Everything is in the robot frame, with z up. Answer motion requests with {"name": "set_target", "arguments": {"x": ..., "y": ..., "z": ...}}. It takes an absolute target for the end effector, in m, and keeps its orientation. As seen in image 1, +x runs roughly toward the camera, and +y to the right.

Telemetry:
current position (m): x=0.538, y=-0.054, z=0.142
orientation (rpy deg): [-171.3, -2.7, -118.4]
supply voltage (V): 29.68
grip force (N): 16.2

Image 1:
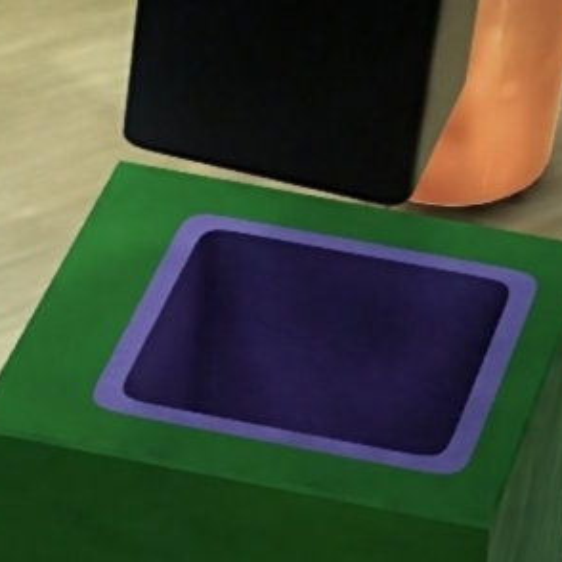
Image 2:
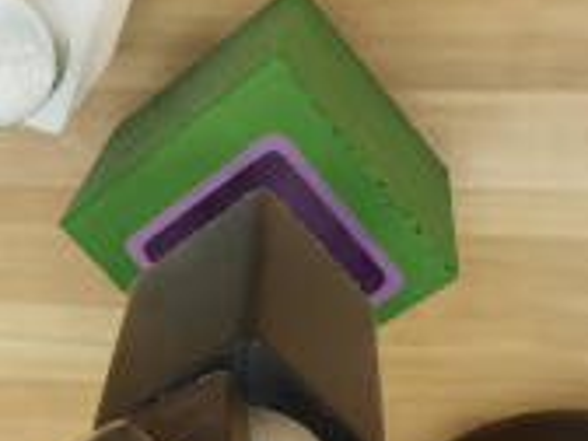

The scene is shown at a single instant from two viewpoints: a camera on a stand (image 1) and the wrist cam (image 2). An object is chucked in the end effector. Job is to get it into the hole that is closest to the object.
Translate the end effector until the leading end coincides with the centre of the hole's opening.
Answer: {"name": "set_target", "arguments": {"x": 0.546, "y": -0.050, "z": 0.114}}
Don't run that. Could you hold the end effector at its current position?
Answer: {"name": "set_target", "arguments": {"x": 0.538, "y": -0.054, "z": 0.142}}
